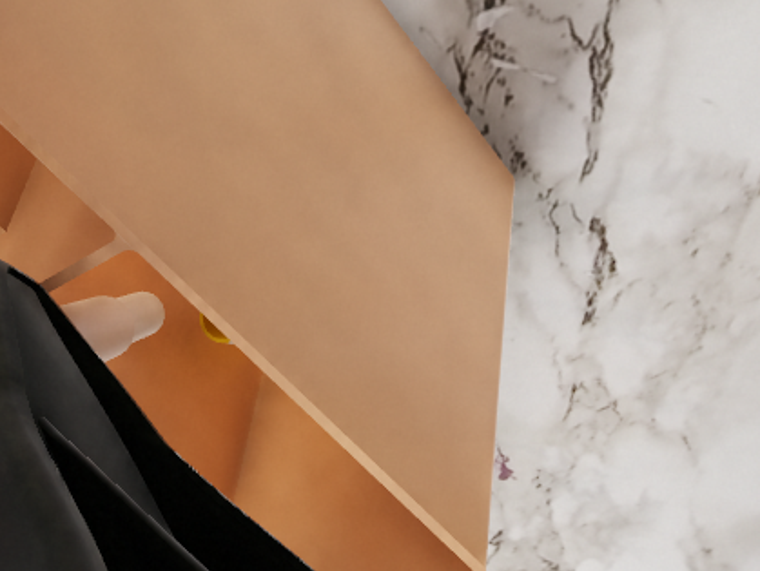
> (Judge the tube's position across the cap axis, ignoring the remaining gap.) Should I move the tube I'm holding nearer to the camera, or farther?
I should move it nearer.

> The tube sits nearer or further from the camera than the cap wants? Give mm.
Further, 3.3 mm.

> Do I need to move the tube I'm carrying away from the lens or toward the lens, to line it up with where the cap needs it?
I need to move it toward the lens.

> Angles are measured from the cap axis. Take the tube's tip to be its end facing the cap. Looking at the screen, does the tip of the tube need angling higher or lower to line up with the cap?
Lower

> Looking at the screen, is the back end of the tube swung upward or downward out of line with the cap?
downward

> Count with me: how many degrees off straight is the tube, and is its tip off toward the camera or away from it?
16 degrees, away from the camera.
